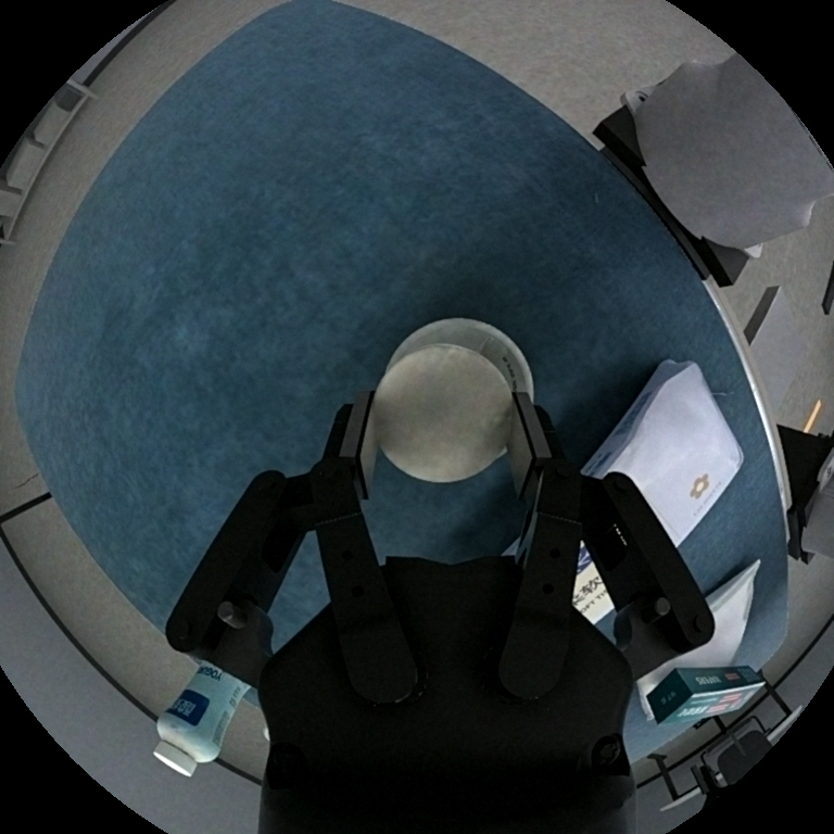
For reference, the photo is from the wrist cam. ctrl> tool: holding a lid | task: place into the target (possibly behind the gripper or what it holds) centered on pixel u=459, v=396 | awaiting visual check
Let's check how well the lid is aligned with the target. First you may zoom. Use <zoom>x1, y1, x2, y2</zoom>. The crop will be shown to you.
<zoom>320, 290, 620, 590</zoom>
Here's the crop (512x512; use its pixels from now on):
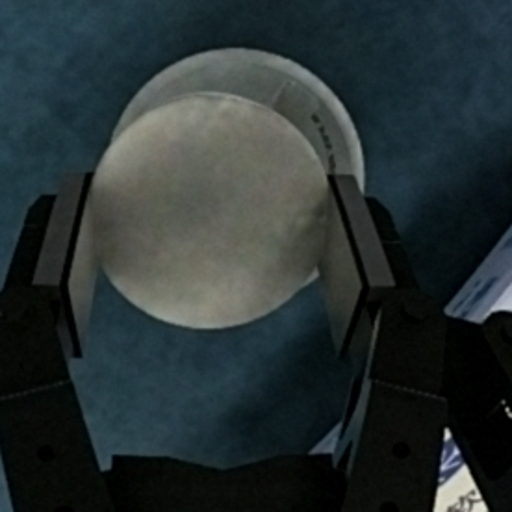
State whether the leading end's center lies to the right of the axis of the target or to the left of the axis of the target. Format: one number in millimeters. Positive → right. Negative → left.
-8.8
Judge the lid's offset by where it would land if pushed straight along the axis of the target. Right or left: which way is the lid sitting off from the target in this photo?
left
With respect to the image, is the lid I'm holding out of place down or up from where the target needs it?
down
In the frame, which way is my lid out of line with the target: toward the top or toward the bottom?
bottom
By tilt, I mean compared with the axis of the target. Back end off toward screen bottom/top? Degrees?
Toward screen bottom, 7°
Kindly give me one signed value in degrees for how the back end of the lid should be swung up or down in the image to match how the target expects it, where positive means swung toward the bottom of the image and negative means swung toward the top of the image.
-7°
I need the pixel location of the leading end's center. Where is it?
[207, 197]
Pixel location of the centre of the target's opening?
[237, 181]
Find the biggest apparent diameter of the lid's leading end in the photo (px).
209 px
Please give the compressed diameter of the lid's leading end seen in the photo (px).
202 px
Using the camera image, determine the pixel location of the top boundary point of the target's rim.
[238, 58]
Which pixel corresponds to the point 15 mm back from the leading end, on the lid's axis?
[209, 214]
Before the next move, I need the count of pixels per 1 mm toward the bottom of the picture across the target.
3.6
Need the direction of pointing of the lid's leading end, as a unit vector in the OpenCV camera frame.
[0.03, -0.29, 0.96]
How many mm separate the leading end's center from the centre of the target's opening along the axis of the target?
Unclear when looking along the axis: probably 12 to 29 mm. A side view would help.
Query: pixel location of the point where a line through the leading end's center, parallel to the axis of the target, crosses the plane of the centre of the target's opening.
[205, 189]
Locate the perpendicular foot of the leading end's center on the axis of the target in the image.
[242, 188]
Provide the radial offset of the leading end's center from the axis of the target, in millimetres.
9.1 mm
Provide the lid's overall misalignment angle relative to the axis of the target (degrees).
7 degrees
